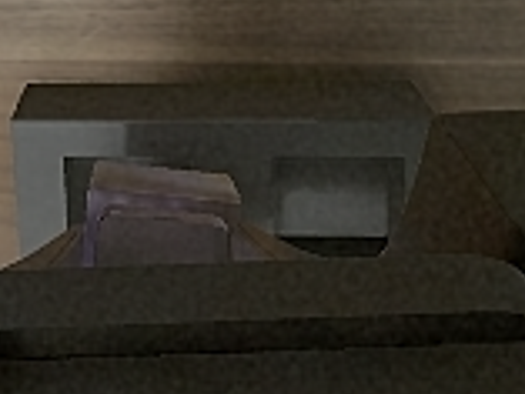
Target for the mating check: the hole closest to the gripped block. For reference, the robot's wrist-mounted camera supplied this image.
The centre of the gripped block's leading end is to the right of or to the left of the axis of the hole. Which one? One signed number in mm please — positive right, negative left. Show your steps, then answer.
Leading end at (156, 242), hole at (129, 215)
Gap along the axis ≈ 19.6 mm
Pushed straight in, it lands at (158, 185)
Its miss has a component of 27.0 px right
Scale that way ≈ 3.83 px/mm
Offset = 27.0 / 3.83 = 7.0 mm
So: 7.0
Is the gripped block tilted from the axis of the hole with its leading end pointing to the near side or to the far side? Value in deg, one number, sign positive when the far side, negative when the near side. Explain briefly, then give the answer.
If it were straight, the gripped block would be seen about 40° from end-on
It's seen about 20° from end-on
Its back end leans 40 - 20 = 20° to the near side, so its leading end points to the far side
So: 20
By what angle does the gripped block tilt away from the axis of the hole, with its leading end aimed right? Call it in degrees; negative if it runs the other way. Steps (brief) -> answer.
Leading end at (156, 242)
10 mm back along its center line: (157, 261)
If it were straight, that would be at (155, 277)
The difference has a component of 1.2 px right
At about 4.67 px/mm, that's 1.2 / 4.67 = 0.3 mm
Its back end leans asin(0.3 / 10) = 2° that way, so its leading end points left
So: -2
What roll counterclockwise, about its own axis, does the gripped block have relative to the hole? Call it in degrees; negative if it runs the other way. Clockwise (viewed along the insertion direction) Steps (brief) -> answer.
Across its leading end, its midline runs from (88, 234) to (225, 250)
Matched to the hole, that would run from (87, 244) to (225, 240)
So it's rolled about 7° clockwise
So: -7
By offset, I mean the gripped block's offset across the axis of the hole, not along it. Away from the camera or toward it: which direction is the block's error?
Toward the camera.
